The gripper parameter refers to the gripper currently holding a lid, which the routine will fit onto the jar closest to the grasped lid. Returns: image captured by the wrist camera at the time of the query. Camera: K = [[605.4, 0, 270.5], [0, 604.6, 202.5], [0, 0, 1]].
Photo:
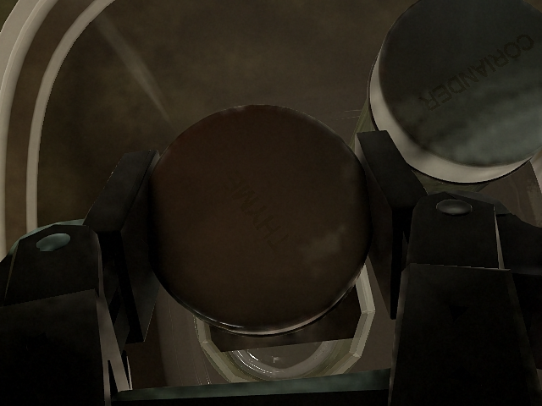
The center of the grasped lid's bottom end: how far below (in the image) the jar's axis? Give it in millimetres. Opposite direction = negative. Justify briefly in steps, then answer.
Lower end at [261, 227], jar at [283, 303]
Gap along the axis ≈ 3.4 mm
Pushed straight on, it lands at [261, 230]
Its miss has a component of 73.2 px up in the image
Scale that way ≈ 4.75 px/mm
Offset = 73.2 / 4.75 = 15.4 mm
=> -15.4
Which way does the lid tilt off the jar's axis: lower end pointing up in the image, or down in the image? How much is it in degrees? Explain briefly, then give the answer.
Lower end at [261, 227]
10 mm back along its center line: [257, 216]
If it were straight, that would be at [259, 217]
The difference has a component of 0.9 px up in the image
At about 5.11 px/mm, that's 0.9 / 5.11 = 0.2 mm
Its top leans asin(0.2 / 10) = 1° that way, so its lower end points down in the image
=> Down, 1°
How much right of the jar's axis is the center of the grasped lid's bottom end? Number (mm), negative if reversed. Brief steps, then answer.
Lower end at [261, 227], jar at [283, 303]
Gap along the axis ≈ 3.4 mm
Pushed straight on, it lands at [261, 230]
Its miss has a component of 22.1 px left
Scale that way ≈ 4.76 px/mm
Offset = 22.1 / 4.76 = 4.6 mm
=> -4.6
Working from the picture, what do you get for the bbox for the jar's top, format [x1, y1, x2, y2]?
[192, 215, 373, 398]
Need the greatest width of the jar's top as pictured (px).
183 px
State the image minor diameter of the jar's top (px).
178 px
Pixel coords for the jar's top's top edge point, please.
[283, 214]
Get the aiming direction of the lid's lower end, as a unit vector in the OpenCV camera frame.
[0.05, 0.24, 0.97]
